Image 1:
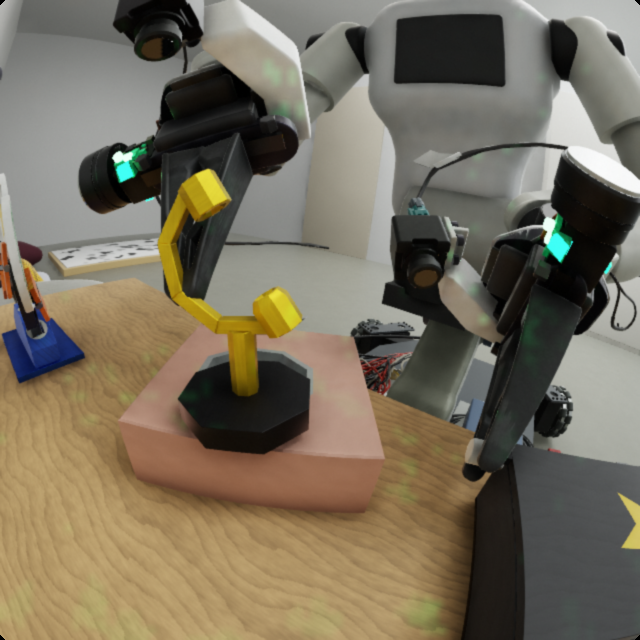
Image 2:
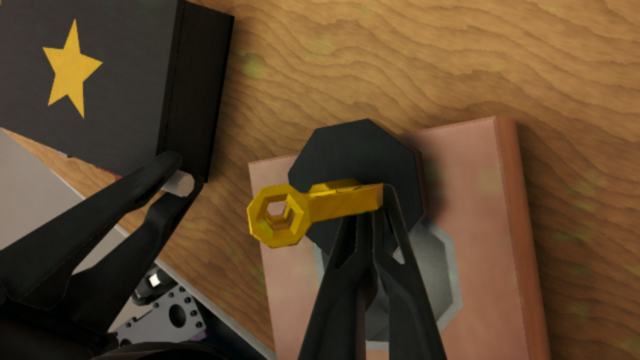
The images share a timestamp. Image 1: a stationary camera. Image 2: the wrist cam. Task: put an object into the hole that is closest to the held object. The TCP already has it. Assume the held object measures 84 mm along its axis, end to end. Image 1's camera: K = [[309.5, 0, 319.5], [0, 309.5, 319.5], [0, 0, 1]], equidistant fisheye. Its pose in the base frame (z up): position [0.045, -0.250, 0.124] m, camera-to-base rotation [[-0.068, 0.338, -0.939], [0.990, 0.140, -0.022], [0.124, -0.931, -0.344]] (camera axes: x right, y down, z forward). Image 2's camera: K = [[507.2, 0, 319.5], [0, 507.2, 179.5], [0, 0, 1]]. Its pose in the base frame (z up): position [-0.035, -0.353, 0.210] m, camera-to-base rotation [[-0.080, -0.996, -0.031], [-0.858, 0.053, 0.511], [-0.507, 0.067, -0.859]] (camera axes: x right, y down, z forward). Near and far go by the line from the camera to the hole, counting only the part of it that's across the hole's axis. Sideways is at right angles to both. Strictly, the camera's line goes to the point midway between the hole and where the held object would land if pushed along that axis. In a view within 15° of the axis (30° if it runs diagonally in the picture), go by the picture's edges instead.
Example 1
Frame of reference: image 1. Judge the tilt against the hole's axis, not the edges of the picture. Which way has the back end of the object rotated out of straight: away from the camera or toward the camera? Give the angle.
Away from the camera, 2°
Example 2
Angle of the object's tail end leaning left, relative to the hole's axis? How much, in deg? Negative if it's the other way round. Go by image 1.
5
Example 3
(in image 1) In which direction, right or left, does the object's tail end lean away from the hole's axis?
Left
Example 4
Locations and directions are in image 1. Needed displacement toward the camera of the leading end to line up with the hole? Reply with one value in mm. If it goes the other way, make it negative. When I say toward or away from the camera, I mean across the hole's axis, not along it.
-30
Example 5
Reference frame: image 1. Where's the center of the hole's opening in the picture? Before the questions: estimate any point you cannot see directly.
(255, 374)
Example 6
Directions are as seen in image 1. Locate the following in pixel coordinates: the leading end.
(247, 411)
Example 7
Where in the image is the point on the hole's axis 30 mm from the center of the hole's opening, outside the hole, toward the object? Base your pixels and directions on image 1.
(258, 312)
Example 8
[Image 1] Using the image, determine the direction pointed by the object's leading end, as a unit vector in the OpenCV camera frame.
[-0.04, 0.94, 0.34]
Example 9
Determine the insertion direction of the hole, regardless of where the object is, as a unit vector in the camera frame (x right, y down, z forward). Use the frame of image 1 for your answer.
[-0.12, 0.93, 0.34]
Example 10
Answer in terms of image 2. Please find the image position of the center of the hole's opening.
(382, 275)
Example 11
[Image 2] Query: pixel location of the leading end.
(361, 189)
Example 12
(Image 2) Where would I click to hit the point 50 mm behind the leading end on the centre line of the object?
(292, 206)
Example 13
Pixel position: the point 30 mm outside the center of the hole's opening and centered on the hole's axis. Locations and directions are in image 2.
(342, 298)
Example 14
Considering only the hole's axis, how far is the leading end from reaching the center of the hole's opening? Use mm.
2 mm
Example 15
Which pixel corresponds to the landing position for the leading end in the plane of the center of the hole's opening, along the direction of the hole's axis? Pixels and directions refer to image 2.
(364, 189)
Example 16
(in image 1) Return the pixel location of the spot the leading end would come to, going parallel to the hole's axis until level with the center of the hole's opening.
(247, 415)
